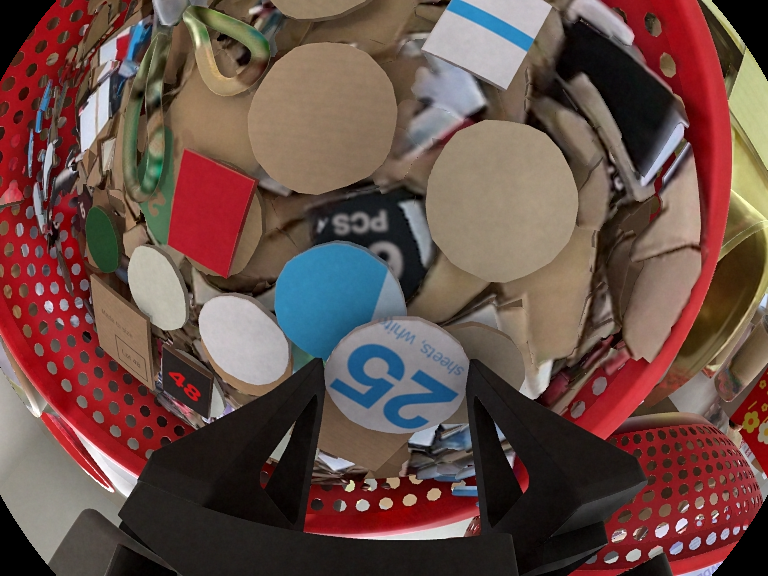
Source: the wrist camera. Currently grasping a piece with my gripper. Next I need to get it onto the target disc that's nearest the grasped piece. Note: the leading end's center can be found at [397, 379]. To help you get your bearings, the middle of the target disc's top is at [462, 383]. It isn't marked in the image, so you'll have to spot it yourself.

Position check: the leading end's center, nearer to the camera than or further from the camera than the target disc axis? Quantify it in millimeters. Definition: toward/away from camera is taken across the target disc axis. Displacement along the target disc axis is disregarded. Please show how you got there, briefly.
Leading end at [397, 379], target disc at [462, 383]
Gap along the axis ≈ 4.1 mm
Pushed straight on, it lands at [398, 372]
Its miss has a component of 11.6 px nearer to the camera
Scale that way ≈ 1.77 px/mm
Offset = 11.6 / 1.77 = 6.6 mm
Answer: 6.6 mm nearer
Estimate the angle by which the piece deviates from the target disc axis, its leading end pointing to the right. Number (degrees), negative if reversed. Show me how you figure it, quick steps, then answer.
Leading end at [397, 379]
10 mm back along its center line: [397, 394]
If it were straight, that would be at [394, 396]
The difference has a component of 2.6 px to the right
At about 2.62 px/mm, that's 2.6 / 2.62 = 1.0 mm
Its tail end leans asin(1.0 / 10) = 6° that way, so its leading end points to the left
Answer: -6
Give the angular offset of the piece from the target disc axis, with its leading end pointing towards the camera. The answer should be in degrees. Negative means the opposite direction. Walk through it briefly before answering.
Leading end at [397, 379]
10 mm back along its center line: [397, 394]
If it were straight, that would be at [394, 396]
The difference has a component of 1.6 px nearer to the camera
At about 1.86 px/mm, that's 1.6 / 1.86 = 0.9 mm
Its tail end leans asin(0.9 / 10) = 5° that way, so its leading end points further from the camera
Answer: -5
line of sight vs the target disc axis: 42°
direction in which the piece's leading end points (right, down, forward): [0.03, -0.32, 0.95]
